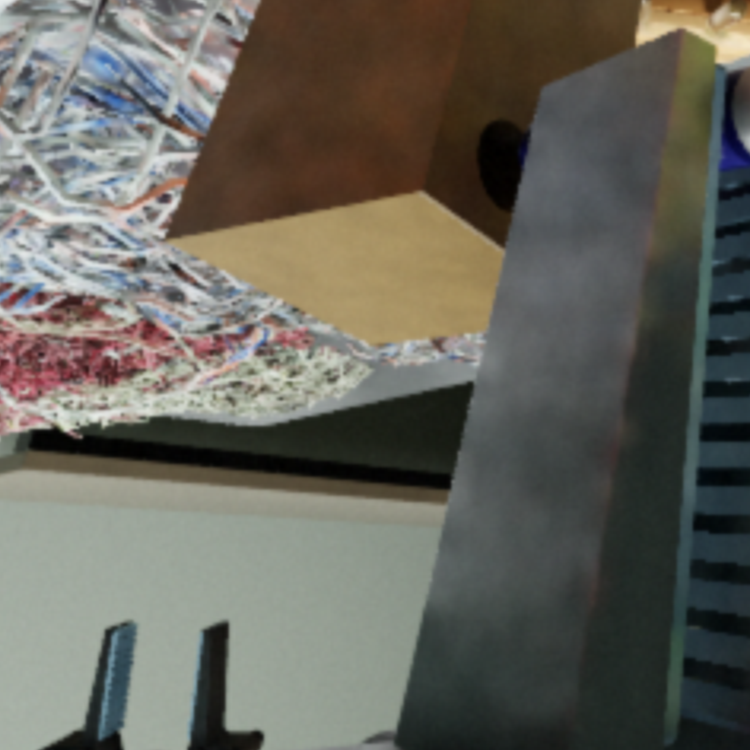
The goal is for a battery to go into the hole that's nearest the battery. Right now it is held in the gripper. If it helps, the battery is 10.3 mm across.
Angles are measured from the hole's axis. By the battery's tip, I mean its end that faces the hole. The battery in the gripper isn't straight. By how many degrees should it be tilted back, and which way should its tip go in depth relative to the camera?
22°, tip toward the camera

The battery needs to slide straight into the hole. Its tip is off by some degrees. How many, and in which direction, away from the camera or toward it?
22 degrees, away from the camera.

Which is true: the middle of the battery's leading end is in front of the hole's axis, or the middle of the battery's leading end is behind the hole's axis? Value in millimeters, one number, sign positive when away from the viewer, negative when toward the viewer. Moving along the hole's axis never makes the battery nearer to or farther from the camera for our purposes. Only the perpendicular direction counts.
0.6

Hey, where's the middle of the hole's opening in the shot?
[508, 165]

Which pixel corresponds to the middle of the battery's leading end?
[550, 157]

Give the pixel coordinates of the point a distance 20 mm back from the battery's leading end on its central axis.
[650, 137]

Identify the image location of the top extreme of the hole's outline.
[498, 118]

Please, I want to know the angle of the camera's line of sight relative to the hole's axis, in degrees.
55

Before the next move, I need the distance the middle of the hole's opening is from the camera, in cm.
13.2 cm

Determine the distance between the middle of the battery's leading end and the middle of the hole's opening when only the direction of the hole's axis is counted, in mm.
6.3

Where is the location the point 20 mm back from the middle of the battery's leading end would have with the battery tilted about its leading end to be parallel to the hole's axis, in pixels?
[688, 130]

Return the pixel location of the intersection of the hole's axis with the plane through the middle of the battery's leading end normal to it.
[548, 158]

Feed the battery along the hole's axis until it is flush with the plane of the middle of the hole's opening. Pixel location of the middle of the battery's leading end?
[510, 165]
